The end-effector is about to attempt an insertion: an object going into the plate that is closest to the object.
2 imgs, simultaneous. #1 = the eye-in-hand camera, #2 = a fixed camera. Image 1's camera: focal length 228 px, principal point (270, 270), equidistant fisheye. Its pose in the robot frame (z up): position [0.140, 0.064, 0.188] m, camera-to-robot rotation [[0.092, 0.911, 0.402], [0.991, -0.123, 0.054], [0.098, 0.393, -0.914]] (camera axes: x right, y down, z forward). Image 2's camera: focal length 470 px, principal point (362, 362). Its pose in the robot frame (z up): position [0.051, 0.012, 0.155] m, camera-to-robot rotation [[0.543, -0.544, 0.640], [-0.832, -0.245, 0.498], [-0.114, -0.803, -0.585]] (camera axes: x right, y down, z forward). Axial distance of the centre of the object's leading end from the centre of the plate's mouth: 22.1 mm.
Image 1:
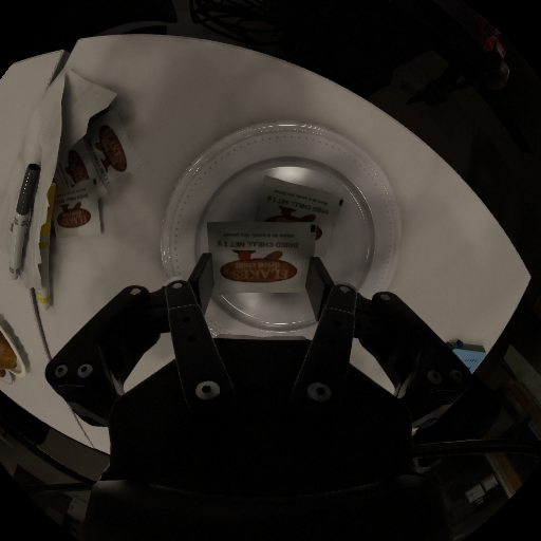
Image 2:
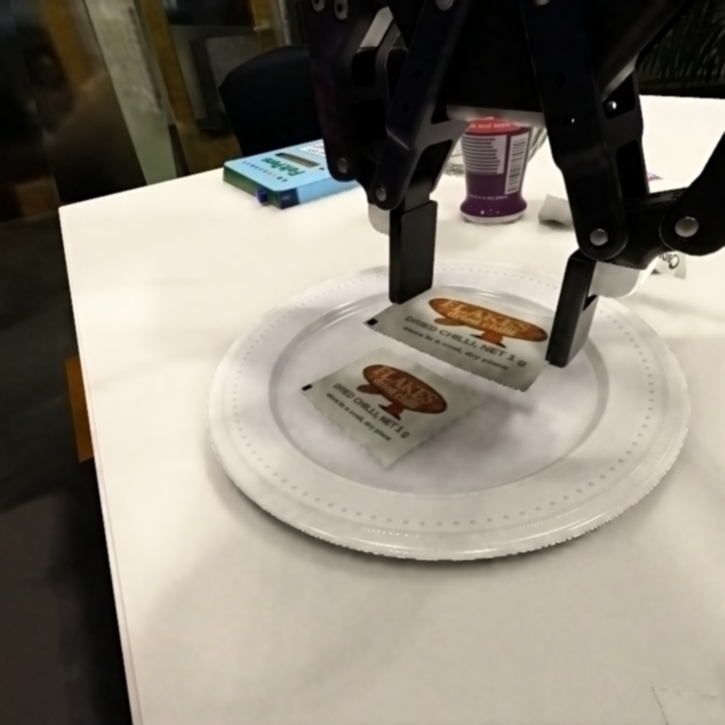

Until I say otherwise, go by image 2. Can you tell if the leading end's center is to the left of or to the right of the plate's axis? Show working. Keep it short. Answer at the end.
Leading end at (470, 330), plate at (428, 351)
Gap along the axis ≈ 22.1 mm
Pushed straight in, it lands at (469, 378)
Its miss has a component of 40.6 px right
Scale that way ≈ 2.47 px/mm
Offset = 40.6 / 2.47 = 16.4 mm
Answer: Right

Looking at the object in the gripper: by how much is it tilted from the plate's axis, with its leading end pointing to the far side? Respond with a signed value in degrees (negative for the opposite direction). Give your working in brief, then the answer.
Leading end at (470, 330)
10 mm back along its center line: (473, 306)
If it were straight, that would be at (471, 306)
The difference has a component of 0.4 px to the far side
At about 1.43 px/mm, that's 0.4 / 1.43 = 0.3 mm
Its rear end leans asin(0.3 / 10) = 2° that way, so its leading end points to the near side
Answer: -2

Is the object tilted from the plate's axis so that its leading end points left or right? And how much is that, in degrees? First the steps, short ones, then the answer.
Leading end at (470, 330)
10 mm back along its center line: (473, 306)
If it were straight, that would be at (471, 306)
The difference has a component of 2.4 px right
At about 2.91 px/mm, that's 2.4 / 2.91 = 0.8 mm
Its rear end leans asin(0.8 / 10) = 5° that way, so its leading end points left
Answer: Left, 5°

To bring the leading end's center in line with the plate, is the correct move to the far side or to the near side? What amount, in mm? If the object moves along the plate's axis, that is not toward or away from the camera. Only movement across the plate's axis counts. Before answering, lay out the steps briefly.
Image 2: leading end at (470, 330), plate at (428, 351)
Image 1: leading end at (261, 259), plate at (292, 257)
Let g be the gap along the axis, d the offset away from image 2's camera, and s the offset to the right in image 2
s ≈ 16.4 mm
In image 2 it looks 7.0 mm out along the axis: 0.82 g + 0.58 d - 0.03 s = 7.0
In image 1 it looks -7.9 mm out along the axis: 0.39 g + 0.92 d + 0.03 s = -7.9
Solving: g = 22.3 mm, d = -18.6 mm
Answer: Far side, 18.6 mm
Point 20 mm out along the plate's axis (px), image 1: (297, 268)
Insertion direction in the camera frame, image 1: [-0.10, -0.39, 0.91]
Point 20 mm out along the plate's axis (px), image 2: (427, 311)
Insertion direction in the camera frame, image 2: [0.11, 0.80, 0.59]
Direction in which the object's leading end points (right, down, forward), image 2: [0.03, 0.82, 0.57]
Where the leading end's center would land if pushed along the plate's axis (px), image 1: (259, 248)
